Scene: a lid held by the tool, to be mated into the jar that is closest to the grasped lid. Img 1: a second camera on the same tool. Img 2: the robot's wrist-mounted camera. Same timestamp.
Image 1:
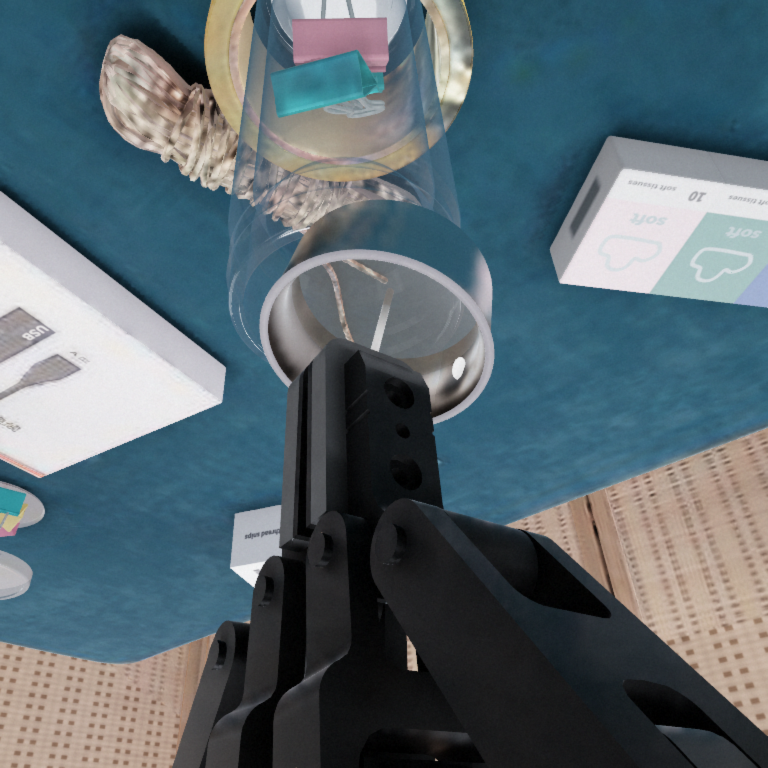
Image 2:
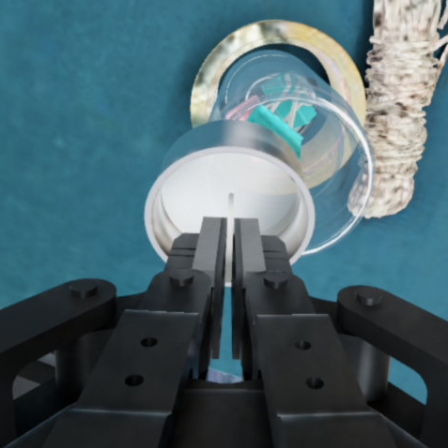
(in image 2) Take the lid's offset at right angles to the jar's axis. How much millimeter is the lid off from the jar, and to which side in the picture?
19 mm to the left
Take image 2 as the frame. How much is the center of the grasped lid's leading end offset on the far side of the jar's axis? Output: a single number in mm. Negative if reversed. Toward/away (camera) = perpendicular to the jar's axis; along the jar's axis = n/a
-2
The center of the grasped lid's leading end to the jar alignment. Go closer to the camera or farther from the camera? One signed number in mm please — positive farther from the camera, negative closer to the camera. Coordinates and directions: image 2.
2
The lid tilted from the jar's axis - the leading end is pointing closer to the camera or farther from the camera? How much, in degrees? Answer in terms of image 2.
14° closer
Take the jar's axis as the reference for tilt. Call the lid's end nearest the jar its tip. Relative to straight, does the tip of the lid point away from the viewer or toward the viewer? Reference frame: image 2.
toward
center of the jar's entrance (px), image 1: (347, 313)
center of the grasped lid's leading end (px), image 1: (390, 289)
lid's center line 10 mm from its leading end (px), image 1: (383, 316)
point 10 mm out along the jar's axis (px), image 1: (348, 342)
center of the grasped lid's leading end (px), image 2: (231, 184)
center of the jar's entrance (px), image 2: (288, 178)
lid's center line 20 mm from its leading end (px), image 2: (230, 219)
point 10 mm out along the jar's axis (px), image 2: (290, 187)
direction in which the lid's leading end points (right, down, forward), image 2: [-0.04, -0.50, 0.86]
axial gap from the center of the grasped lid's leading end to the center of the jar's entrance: 8 mm
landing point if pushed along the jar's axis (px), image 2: (232, 177)
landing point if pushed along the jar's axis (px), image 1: (388, 265)
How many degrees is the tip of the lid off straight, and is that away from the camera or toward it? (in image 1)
7°, away from the camera
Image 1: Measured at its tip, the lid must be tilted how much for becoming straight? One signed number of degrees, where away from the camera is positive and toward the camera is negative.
-7°
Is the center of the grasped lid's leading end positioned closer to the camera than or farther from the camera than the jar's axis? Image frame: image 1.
closer
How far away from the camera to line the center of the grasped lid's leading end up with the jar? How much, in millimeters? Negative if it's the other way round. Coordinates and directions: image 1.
16
